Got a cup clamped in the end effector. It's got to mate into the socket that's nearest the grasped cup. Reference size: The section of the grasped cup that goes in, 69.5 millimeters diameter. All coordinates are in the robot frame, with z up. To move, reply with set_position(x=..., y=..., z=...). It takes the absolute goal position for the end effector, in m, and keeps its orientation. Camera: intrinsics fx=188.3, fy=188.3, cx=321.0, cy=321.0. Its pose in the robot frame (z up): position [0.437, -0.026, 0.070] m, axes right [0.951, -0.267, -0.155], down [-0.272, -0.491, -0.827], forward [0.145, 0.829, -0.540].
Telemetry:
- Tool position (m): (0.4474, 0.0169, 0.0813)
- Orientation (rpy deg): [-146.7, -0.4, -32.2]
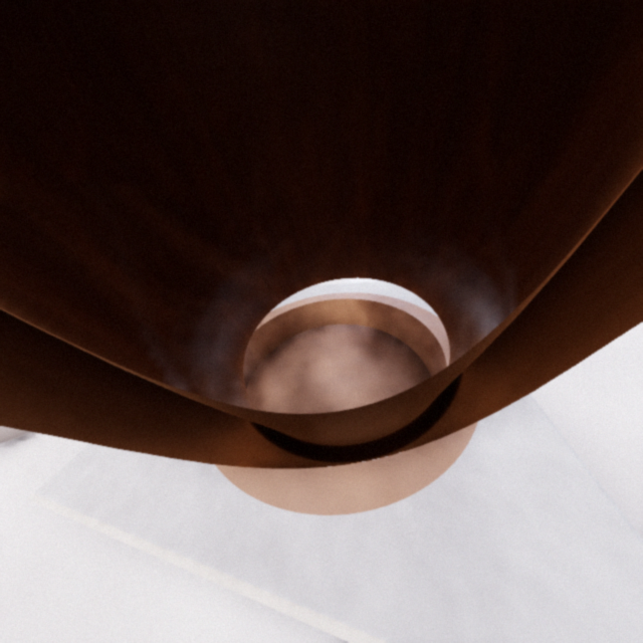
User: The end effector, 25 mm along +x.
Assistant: set_position(x=0.4724, y=0.0169, z=0.0813)

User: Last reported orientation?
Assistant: [-146.7, -0.4, -32.2]

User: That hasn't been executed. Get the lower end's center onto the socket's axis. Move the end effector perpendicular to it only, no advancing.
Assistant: set_position(x=0.4455, y=0.0230, z=0.0813)
